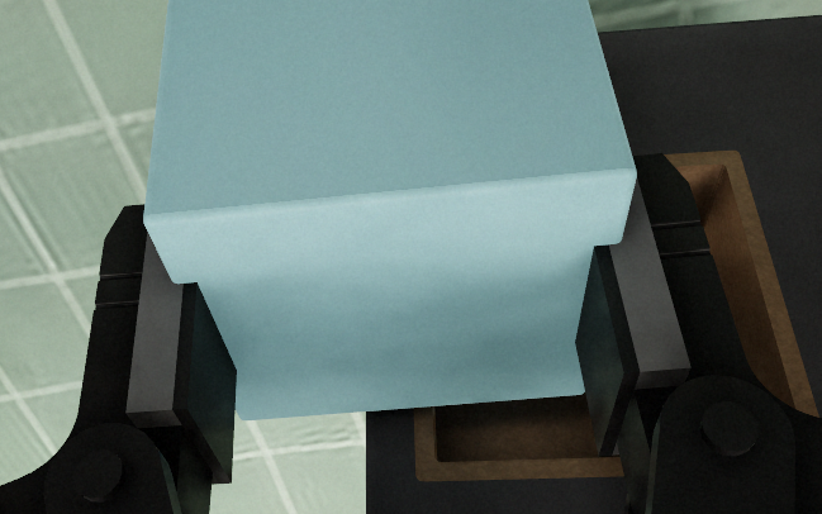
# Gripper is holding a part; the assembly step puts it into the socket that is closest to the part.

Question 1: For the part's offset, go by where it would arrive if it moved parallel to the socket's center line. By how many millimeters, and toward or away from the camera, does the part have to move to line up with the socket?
1.6 mm toward the camera.
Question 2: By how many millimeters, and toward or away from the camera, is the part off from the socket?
1.6 mm away from the camera.
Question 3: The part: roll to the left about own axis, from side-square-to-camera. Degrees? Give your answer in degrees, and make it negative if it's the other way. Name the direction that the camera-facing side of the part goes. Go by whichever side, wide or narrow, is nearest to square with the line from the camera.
1
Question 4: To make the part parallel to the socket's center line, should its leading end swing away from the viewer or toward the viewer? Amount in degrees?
Away, 1°
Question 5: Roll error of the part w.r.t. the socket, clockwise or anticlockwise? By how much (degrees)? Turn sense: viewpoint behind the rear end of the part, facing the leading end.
Anticlockwise, 3°
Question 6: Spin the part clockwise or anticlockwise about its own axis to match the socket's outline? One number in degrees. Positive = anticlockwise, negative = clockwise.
-3
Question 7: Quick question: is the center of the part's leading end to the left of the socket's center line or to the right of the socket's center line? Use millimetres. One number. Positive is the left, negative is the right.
31.0
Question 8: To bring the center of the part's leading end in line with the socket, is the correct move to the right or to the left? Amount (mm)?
Right, 31.0 mm
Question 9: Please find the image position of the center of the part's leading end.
(398, 266)
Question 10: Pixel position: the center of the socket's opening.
(591, 300)
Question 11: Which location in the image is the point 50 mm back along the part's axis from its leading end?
(372, 33)
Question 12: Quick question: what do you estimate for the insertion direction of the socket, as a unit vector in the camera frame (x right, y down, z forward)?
[0.12, 0.56, 0.82]
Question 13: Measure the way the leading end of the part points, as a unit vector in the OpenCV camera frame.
[0.12, 0.57, 0.81]
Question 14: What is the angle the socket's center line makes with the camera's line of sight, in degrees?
32°
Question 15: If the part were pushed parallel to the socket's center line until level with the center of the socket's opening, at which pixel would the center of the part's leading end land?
(400, 283)
